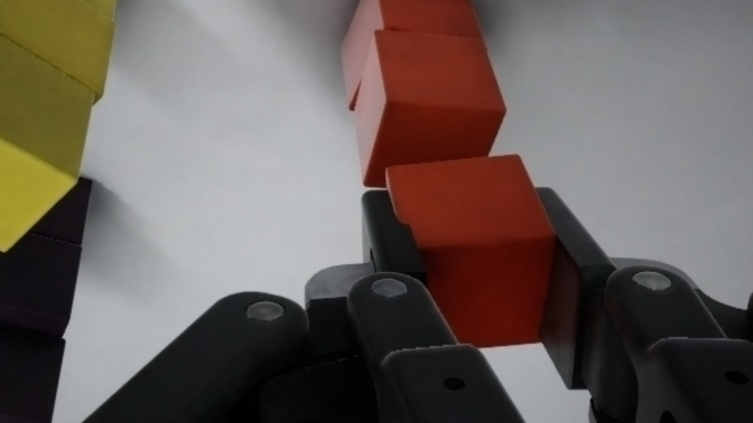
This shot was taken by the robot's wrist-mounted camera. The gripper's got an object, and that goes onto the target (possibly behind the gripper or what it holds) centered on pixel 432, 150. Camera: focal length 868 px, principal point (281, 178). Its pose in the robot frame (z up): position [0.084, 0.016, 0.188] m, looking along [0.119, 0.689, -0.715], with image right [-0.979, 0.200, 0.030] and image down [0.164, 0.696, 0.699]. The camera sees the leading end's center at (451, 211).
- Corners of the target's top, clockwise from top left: (387, 99), (509, 109), (473, 197), (361, 188)
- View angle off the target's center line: 44°
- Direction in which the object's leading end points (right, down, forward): [-0.02, -0.56, 0.83]
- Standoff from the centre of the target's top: 18.2 mm
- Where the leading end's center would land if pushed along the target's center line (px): (437, 150)
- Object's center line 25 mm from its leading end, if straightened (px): (475, 313)
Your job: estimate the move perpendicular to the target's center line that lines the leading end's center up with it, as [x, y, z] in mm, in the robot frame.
[1.0, 0.0, 0.0]
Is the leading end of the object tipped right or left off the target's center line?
Left
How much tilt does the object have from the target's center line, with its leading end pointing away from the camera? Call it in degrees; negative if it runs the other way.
10
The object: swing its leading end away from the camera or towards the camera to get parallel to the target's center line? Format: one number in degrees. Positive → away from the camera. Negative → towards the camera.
-10
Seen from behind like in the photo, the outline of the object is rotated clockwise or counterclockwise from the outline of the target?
counterclockwise
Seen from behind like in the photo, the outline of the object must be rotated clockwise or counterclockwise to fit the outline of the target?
clockwise
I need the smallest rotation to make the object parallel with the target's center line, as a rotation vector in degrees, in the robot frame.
[-10, 2, 0]
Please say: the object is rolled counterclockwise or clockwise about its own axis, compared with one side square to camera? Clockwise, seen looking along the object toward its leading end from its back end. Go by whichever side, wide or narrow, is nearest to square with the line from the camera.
Clockwise
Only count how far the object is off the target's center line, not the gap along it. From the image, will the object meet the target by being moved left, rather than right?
Yes
